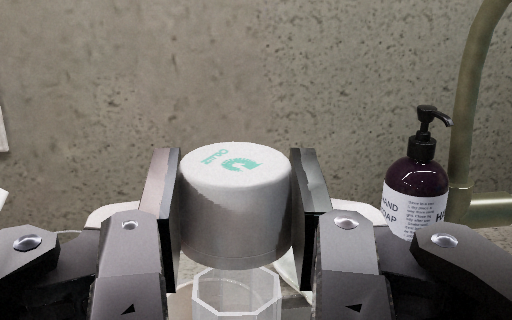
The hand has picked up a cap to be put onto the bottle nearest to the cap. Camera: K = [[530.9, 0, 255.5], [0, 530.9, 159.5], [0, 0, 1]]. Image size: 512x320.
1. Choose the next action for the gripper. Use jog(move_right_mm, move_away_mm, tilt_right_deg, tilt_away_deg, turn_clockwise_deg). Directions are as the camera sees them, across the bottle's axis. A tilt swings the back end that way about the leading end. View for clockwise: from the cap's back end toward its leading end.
jog(0.3, -2.5, 0, 1, 0)
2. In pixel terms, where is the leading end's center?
(235, 236)
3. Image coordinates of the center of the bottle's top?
(236, 286)
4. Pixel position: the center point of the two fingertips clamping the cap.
(235, 177)
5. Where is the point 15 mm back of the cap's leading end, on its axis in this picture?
(235, 189)
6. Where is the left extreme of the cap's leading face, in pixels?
(177, 236)
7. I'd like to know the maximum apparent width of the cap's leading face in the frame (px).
116
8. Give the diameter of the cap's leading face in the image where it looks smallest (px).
63
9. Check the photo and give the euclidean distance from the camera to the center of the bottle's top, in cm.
15.8 cm
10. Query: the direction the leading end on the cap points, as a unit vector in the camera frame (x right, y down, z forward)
[-0.01, 0.91, 0.42]
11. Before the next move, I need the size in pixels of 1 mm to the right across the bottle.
3.5
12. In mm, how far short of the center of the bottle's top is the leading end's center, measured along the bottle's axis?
15.4 mm
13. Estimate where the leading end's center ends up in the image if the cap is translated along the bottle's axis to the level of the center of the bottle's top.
(235, 281)
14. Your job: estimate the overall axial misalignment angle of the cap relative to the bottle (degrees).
0.8
